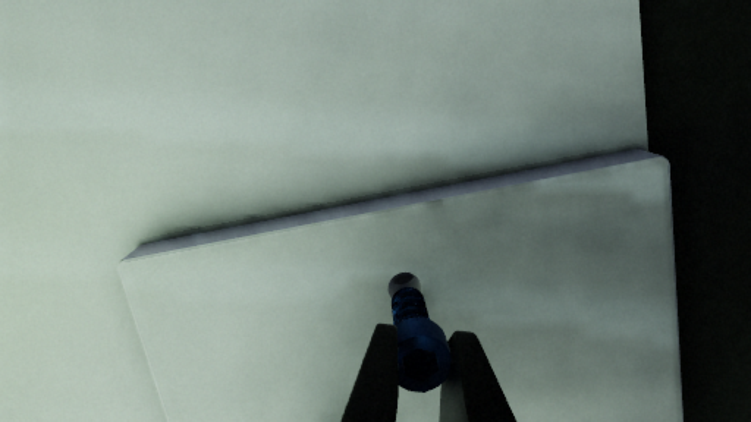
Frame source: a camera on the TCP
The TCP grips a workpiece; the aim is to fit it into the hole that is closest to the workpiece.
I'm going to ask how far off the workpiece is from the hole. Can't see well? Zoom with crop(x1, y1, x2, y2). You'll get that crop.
crop(310, 240, 490, 420)
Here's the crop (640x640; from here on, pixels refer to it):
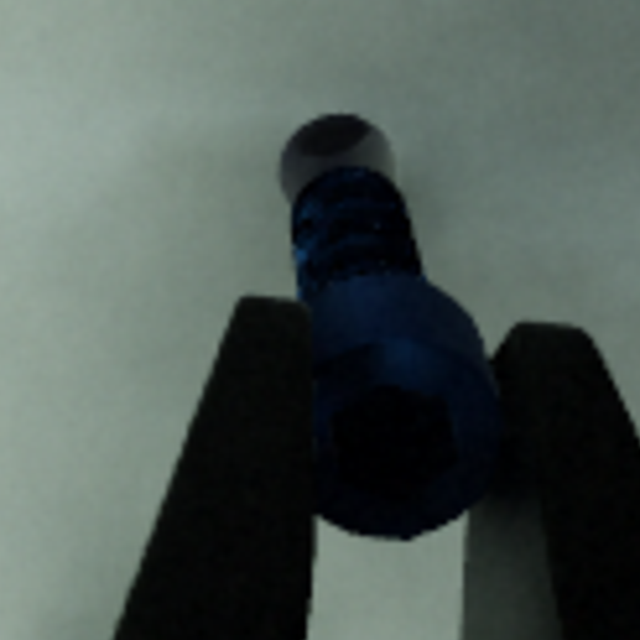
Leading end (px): (348,216)
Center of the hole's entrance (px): (338,169)
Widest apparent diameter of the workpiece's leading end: 118 px
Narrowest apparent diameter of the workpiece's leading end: 107 px
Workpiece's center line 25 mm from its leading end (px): (386,410)
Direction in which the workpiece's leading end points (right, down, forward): [-0.03, -0.28, 0.96]
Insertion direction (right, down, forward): [-0.04, -0.24, 0.97]
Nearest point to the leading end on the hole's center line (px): (359,261)
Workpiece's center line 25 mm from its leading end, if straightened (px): (389,397)
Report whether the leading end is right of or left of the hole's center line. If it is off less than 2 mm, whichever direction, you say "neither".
neither
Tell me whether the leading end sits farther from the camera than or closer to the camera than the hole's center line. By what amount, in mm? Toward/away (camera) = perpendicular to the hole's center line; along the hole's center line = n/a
Closer, 3.4 mm
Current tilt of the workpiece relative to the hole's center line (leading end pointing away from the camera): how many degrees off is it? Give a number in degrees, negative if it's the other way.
-2
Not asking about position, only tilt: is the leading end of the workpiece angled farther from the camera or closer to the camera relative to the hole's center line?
Closer
